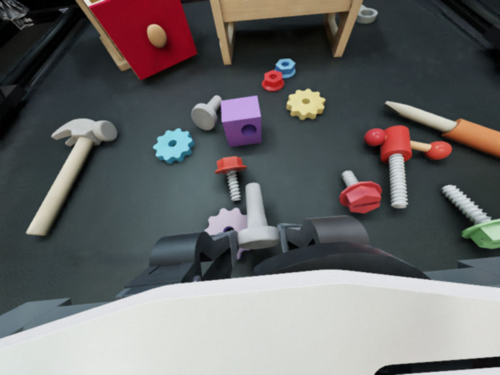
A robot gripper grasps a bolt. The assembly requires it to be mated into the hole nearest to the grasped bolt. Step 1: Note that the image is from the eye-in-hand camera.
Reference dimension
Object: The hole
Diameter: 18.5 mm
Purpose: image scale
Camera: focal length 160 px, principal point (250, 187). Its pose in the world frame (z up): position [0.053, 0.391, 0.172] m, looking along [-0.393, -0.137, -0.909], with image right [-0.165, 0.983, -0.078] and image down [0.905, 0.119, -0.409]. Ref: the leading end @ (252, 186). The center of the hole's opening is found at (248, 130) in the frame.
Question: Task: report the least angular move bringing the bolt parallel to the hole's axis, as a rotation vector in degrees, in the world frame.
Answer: [-2, 7, 0]

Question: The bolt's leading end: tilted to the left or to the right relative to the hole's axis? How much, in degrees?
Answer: 0°

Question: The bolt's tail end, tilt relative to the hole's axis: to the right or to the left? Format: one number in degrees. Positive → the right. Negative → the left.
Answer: 0

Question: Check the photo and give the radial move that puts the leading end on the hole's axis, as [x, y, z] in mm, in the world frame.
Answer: [-1.0, 3.5, -4.2]

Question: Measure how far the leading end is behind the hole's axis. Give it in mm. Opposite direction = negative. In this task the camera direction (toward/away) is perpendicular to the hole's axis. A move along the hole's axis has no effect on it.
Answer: -4.3

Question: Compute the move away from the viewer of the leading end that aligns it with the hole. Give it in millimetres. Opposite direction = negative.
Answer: 4.3

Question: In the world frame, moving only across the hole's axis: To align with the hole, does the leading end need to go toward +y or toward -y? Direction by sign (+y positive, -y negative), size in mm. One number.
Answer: 3.5

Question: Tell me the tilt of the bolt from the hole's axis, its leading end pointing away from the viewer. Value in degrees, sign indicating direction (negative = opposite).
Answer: 7

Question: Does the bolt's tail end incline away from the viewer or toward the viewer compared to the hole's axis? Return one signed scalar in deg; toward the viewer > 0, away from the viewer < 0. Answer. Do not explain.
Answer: 7

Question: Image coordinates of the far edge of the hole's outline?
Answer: (249, 135)

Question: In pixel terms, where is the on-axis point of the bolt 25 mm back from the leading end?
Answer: (255, 210)

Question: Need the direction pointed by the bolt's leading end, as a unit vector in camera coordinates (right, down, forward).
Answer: [-0.09, -0.85, 0.52]

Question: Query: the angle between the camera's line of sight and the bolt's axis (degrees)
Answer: 58

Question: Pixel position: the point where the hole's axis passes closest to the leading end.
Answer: (256, 187)

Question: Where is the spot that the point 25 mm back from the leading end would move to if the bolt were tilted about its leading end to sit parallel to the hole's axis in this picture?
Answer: (255, 211)

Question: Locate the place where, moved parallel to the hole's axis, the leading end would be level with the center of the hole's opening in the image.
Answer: (245, 128)
